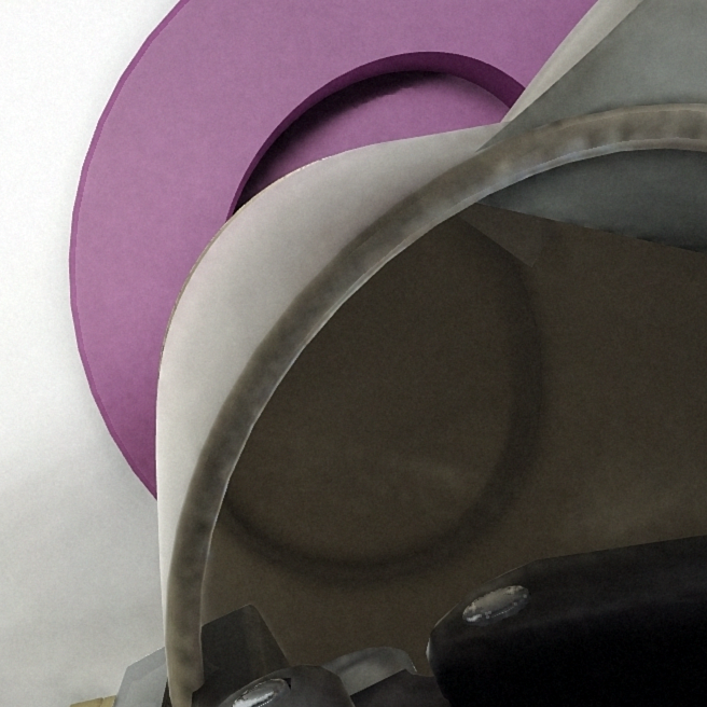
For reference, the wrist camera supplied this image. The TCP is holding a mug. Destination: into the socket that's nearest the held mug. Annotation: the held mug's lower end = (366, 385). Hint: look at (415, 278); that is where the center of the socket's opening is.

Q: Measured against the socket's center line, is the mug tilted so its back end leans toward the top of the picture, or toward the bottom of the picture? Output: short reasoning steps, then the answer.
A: Leading end at (366, 385)
50 mm back along its center line: (446, 457)
If it were straight, that would be at (399, 417)
The difference has a component of 40.7 px toward the bottom of the picture
At about 7.02 px/mm, that's 40.7 / 7.02 = 5.8 mm
Its back end leans asin(5.8 / 50) = 7° that way, so its leading end points toward the top of the picture
Final answer: Down
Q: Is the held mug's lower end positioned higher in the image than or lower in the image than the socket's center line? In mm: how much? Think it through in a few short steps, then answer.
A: Leading end at (366, 385), socket at (415, 278)
Gap along the axis ≈ 26.3 mm
Pushed straight in, it lands at (354, 374)
Its miss has a component of 95.9 px toward the bottom of the picture
Scale that way ≈ 4.85 px/mm
Offset = 95.9 / 4.85 = 19.8 mm
Final answer: 19.8 mm lower
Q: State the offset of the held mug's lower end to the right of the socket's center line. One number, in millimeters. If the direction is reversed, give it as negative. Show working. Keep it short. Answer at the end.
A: Leading end at (366, 385), socket at (415, 278)
Gap along the axis ≈ 26.3 mm
Pushed straight in, it lands at (354, 374)
Its miss has a component of 58.3 px left
Scale that way ≈ 4.79 px/mm
Offset = 58.3 / 4.79 = 12.2 mm
Final answer: -12.2
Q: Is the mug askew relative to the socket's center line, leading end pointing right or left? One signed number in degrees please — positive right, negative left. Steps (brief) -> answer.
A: Leading end at (366, 385)
50 mm back along its center line: (446, 457)
If it were straight, that would be at (399, 417)
The difference has a component of 48.7 px right
At about 7.1 px/mm, that's 48.7 / 7.1 = 6.9 mm
Its back end leans asin(6.9 / 50) = 8° that way, so its leading end points left
Final answer: -8
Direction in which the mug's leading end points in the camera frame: [-0.11, -0.32, 0.94]
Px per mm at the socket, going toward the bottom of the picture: 5.0
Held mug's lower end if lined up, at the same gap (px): (436, 277)
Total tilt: 10 degrees
